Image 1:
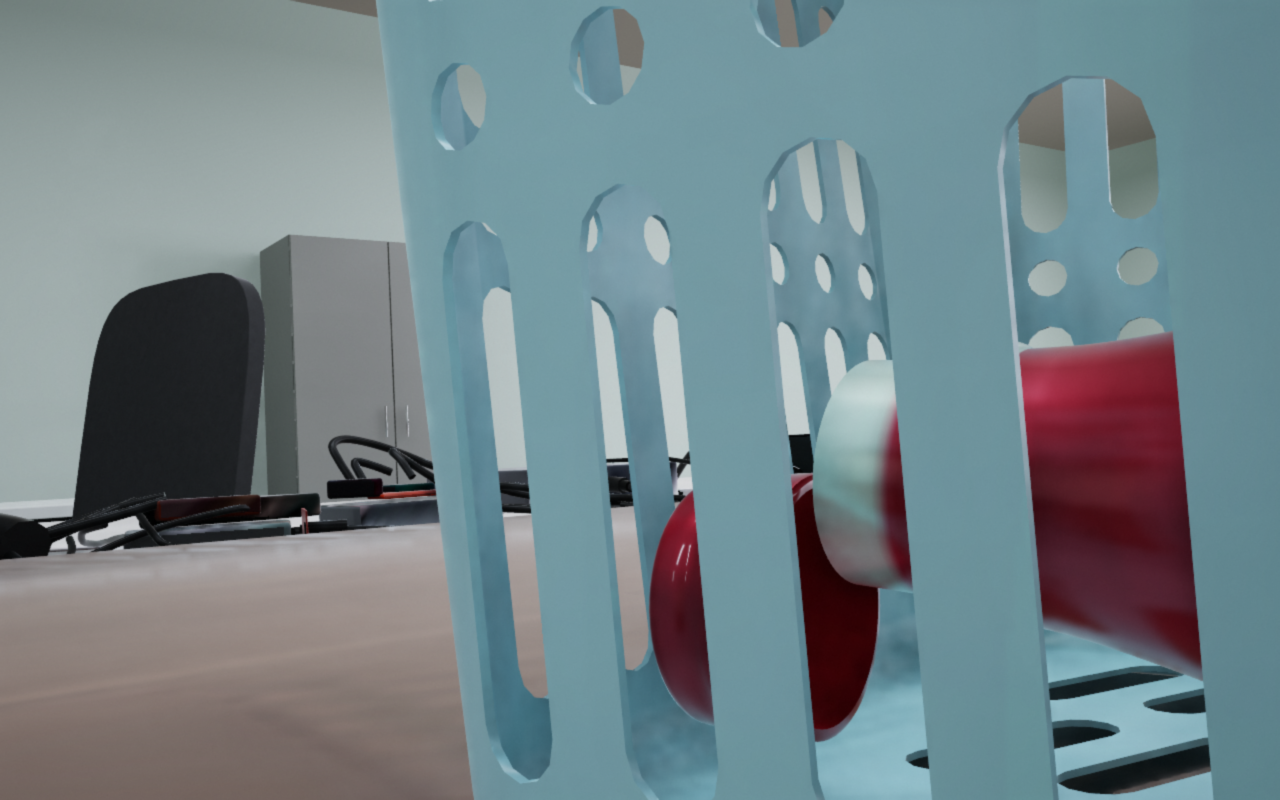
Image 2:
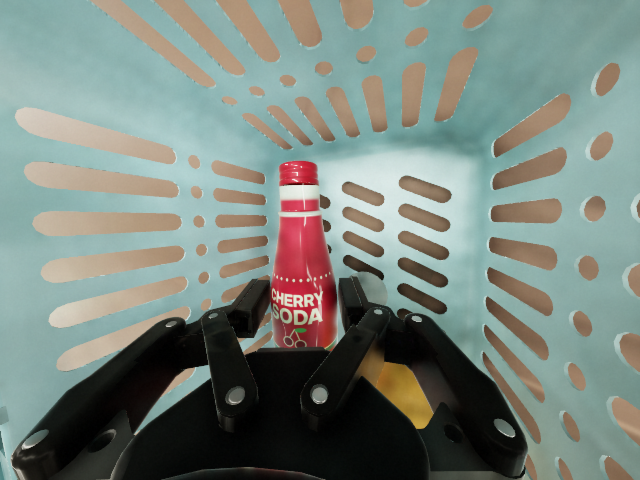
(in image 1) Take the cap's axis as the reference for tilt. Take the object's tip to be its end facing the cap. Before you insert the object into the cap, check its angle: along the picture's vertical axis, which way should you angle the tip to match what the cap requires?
Down
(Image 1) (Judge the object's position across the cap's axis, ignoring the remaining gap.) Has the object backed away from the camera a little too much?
Yes
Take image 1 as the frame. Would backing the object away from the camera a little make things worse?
Yes
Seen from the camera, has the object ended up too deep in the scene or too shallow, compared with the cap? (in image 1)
Too deep
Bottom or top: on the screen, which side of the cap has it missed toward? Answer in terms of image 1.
top
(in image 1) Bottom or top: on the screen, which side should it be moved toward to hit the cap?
bottom
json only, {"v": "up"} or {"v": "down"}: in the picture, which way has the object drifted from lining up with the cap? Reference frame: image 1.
{"v": "up"}
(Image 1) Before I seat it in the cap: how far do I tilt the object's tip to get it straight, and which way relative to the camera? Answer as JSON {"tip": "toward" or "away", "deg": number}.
{"tip": "toward", "deg": 3}
